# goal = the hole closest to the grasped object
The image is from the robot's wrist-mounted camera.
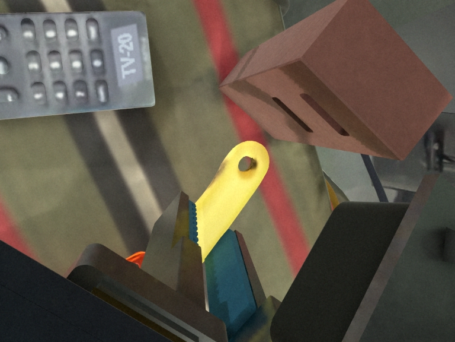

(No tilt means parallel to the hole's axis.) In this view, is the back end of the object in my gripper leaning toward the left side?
No
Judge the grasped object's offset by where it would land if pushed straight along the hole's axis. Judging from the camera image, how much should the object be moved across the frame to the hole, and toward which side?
2 mm toward the right
